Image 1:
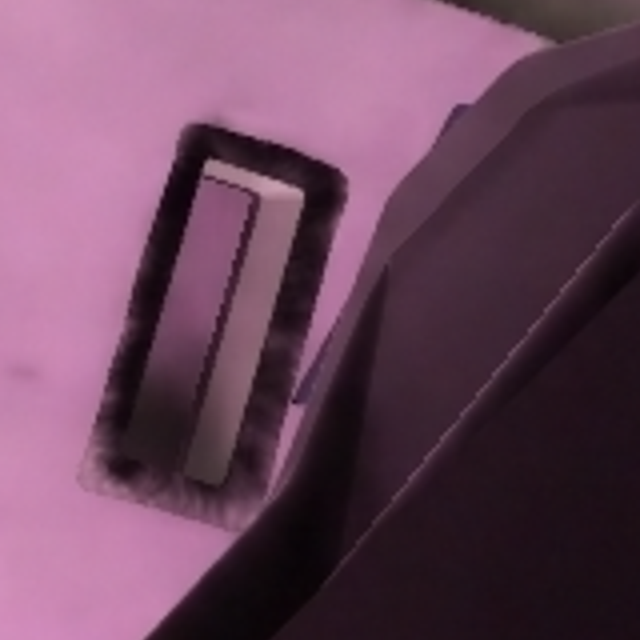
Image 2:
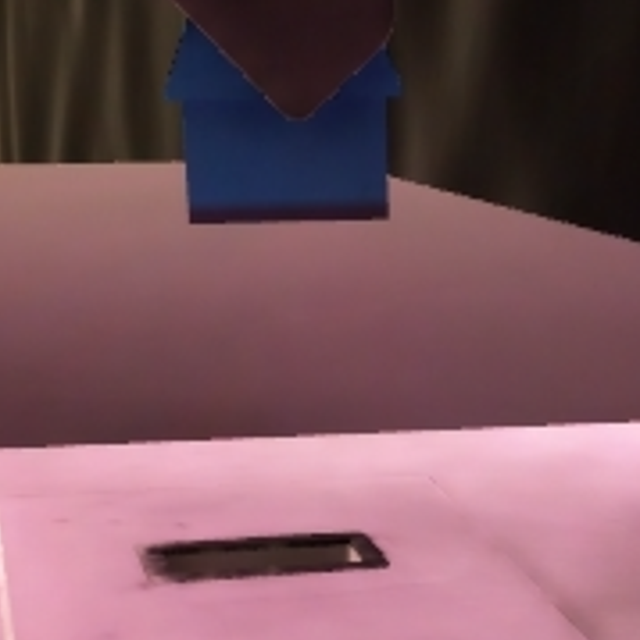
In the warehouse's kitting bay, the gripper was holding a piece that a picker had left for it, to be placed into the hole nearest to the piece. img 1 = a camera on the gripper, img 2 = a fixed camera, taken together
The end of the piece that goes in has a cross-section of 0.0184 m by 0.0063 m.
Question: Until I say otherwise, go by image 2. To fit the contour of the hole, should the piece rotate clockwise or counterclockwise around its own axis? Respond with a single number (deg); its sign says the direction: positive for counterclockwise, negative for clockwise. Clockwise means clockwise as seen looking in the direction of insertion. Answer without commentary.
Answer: 13
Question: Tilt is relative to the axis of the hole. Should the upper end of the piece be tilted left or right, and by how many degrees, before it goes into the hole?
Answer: Right, 3 degrees
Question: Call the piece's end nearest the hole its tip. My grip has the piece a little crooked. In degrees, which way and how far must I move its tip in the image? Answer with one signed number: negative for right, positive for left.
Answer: 3°
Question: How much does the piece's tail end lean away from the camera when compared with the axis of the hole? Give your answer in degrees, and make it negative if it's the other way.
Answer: 1
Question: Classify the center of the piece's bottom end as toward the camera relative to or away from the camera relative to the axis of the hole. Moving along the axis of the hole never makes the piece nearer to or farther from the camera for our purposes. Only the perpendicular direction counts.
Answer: Away
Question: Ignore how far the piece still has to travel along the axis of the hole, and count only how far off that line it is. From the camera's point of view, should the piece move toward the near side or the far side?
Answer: Toward the near side.
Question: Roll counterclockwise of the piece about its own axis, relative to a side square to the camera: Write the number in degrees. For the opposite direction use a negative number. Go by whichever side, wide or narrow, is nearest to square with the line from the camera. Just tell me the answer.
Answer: -2
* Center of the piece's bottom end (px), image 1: [421, 281]
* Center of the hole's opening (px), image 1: [216, 321]
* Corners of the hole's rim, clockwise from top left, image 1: [206, 154], [312, 190], [227, 490], [118, 456]
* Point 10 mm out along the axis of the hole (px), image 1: [272, 324]
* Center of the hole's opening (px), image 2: [263, 555]
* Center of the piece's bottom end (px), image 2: [290, 218]
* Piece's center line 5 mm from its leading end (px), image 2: [287, 164]
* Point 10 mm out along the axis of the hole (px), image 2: [264, 458]
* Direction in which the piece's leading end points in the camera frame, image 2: [0.02, 0.96, 0.27]
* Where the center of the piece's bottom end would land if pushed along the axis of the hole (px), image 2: [287, 550]
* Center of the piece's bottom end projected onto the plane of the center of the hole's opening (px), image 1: [215, 278]
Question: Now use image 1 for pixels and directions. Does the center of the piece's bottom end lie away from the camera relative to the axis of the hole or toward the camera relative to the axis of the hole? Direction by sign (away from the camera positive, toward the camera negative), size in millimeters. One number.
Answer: 0
